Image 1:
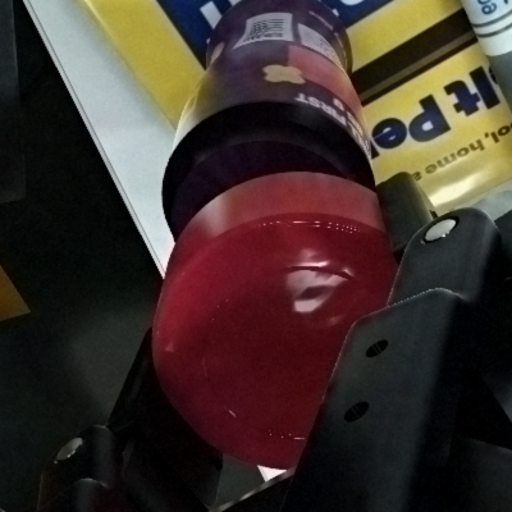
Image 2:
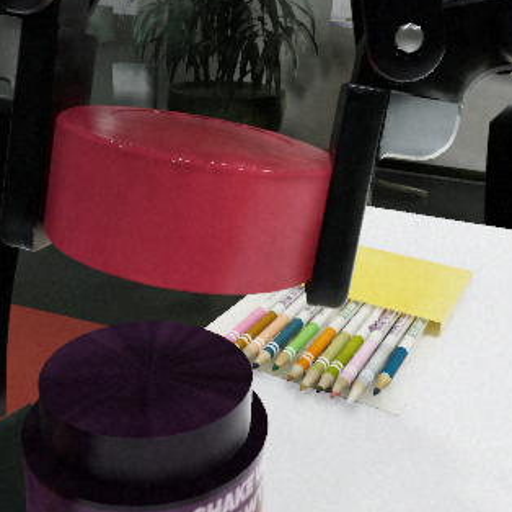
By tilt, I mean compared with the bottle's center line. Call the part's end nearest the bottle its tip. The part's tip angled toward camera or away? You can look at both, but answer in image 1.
away
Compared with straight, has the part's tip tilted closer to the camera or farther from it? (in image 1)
Farther from the camera.
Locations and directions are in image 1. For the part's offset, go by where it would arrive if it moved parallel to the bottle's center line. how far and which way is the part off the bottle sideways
6.8 mm right
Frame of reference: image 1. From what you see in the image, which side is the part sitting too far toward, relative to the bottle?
The right
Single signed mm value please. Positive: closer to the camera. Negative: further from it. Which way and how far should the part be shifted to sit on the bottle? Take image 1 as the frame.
-3.1
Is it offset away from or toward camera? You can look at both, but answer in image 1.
Toward
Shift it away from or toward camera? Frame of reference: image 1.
Away
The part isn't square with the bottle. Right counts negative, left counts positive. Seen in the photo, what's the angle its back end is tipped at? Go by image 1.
-2.2°
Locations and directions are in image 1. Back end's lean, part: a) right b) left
a
